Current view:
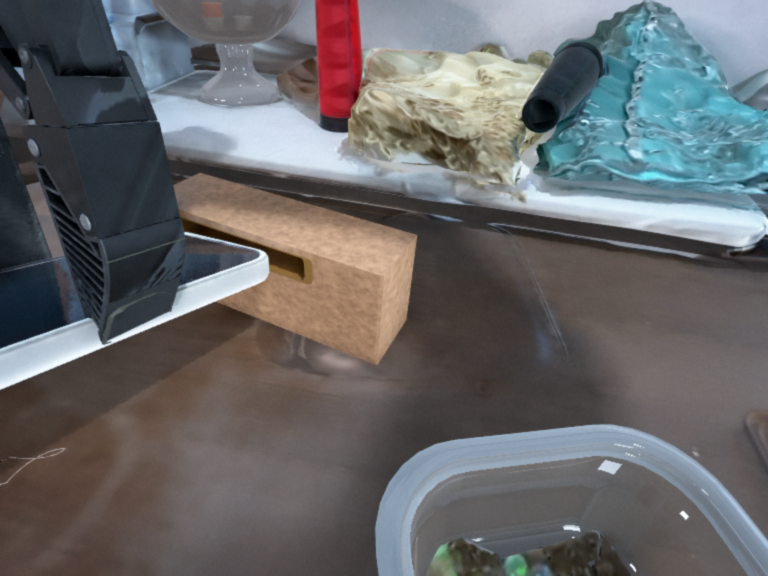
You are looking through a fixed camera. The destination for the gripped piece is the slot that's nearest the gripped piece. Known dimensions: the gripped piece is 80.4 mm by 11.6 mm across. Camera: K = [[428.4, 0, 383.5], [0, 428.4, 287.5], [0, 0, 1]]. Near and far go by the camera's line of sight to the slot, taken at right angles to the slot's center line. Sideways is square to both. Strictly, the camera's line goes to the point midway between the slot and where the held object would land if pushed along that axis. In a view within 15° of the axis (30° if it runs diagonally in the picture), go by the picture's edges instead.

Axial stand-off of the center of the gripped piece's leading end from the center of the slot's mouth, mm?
6.1 mm

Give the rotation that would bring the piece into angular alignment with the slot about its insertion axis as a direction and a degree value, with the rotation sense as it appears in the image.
clockwise 9.4 deg

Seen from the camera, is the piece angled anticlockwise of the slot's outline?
Yes

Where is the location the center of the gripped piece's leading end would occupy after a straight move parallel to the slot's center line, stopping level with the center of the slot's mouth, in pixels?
(233, 244)

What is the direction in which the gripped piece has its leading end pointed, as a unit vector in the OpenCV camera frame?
[0.52, -0.32, 0.79]

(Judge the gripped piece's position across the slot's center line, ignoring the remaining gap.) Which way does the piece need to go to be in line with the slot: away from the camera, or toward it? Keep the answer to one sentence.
It needs to go toward the camera.

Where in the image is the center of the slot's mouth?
(238, 248)

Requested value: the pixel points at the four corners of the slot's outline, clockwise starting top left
(176, 216), (303, 258), (305, 282), (182, 239)

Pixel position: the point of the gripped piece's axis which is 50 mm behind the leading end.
(132, 278)

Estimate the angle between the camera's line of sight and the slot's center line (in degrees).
52.9°

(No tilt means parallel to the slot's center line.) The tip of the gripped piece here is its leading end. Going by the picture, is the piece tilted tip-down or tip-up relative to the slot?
tip-down

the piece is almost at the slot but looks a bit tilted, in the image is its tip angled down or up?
its tip is angled down.

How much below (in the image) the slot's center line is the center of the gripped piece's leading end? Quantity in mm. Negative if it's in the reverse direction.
-3.0

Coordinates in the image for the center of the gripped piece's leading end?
(225, 250)

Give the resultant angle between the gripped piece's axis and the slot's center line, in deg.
14.3°
